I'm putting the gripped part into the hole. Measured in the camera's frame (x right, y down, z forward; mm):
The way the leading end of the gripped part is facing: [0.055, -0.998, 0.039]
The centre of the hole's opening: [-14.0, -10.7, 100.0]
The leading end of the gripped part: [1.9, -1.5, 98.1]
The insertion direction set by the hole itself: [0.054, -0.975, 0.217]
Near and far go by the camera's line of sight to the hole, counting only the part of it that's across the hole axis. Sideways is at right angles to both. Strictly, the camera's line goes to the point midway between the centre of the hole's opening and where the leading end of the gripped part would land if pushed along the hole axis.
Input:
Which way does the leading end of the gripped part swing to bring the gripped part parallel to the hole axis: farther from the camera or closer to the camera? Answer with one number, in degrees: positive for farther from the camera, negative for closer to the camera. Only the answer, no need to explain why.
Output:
10
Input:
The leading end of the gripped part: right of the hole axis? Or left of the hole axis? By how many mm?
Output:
Right, 16.4 mm
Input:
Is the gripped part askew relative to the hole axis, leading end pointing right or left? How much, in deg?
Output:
Left, 1°
